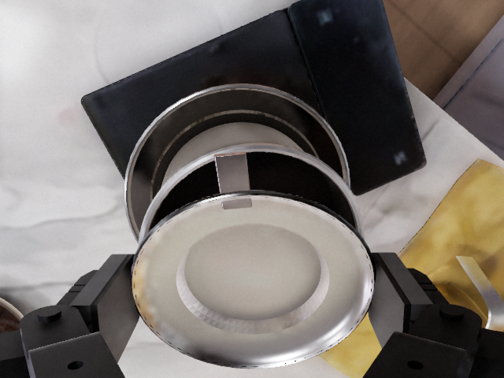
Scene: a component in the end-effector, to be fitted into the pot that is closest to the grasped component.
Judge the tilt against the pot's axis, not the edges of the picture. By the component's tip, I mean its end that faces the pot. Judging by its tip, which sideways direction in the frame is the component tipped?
Right

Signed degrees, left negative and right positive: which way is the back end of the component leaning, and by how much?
-10°

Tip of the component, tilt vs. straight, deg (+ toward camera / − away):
11°

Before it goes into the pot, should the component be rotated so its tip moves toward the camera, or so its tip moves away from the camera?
It should be rotated so its tip moves away from the camera.

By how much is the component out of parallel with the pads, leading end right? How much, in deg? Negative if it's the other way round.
0

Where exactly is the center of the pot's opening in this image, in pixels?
(254, 254)

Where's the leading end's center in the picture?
(252, 270)

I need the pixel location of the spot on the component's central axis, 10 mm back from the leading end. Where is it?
(252, 294)

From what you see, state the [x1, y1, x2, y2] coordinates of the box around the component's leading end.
[182, 214, 323, 318]

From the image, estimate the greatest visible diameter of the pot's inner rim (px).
215 px

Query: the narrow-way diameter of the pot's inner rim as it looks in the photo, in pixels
186 px

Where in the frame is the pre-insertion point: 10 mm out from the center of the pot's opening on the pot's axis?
(258, 270)

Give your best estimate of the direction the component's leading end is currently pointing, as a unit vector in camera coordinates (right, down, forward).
[0.01, -0.56, 0.83]

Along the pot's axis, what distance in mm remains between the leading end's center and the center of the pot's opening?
8.4 mm

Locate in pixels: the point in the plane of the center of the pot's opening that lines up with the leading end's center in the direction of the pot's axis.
(249, 257)

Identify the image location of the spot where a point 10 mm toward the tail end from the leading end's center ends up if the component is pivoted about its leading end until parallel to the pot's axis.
(256, 288)
